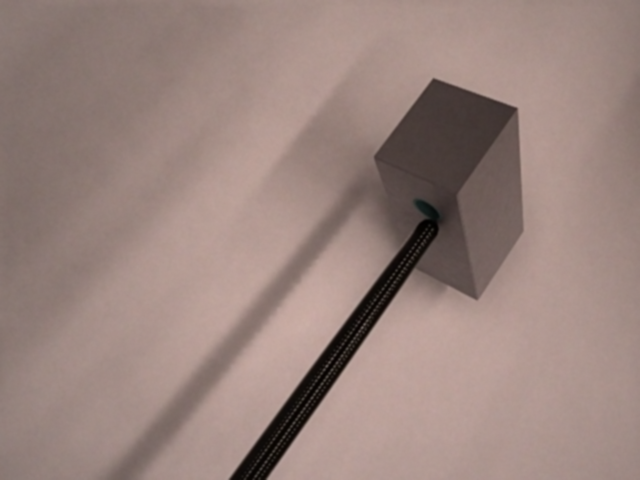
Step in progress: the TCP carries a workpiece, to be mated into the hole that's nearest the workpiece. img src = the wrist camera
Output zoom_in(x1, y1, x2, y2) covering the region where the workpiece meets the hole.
zoom_in(360, 190, 500, 330)
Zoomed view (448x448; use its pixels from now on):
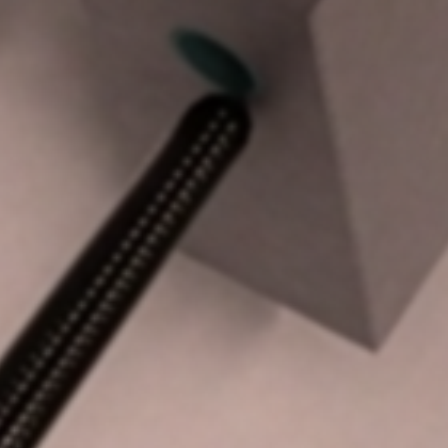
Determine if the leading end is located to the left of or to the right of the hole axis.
right
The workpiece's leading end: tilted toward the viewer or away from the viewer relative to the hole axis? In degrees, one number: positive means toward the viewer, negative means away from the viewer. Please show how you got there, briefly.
Leading end at [235, 101]
30 mm back along its center line: [25, 394]
If it were straight, that would be at [23, 402]
The difference has a component of 6.5 px toward the viewer
At about 2.79 px/mm, that's 6.5 / 2.79 = 2.3 mm
Its back end leans asin(2.3 / 30) = 4° that way, so its leading end points away from the viewer
Answer: -4
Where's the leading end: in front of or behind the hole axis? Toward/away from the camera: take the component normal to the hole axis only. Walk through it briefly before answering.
Leading end at [235, 101], hole at [215, 62]
Gap along the axis ≈ 0.1 mm
Pushed straight in, it lands at [236, 100]
Its miss has a component of 19.9 px away from the viewer
Scale that way ≈ 4.75 px/mm
Offset = 19.9 / 4.75 = 4.2 mm
Answer: behind
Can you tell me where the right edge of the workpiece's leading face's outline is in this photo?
[260, 119]
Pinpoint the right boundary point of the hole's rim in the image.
[253, 88]
